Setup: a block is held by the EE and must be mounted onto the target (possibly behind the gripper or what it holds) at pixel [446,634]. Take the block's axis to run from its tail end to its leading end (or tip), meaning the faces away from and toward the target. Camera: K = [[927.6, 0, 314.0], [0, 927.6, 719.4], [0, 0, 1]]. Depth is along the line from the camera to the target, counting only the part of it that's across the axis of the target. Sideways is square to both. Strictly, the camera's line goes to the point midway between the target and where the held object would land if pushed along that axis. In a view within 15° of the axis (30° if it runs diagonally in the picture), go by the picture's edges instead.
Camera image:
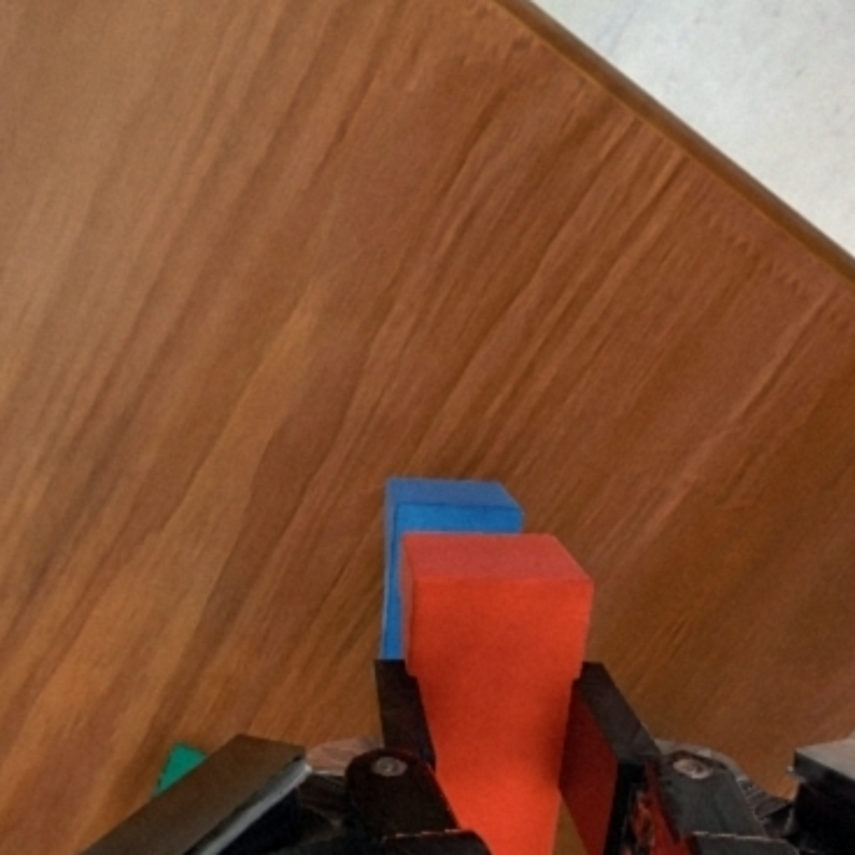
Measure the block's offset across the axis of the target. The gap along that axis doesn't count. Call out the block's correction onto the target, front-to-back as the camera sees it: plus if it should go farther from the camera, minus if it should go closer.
+3 mm
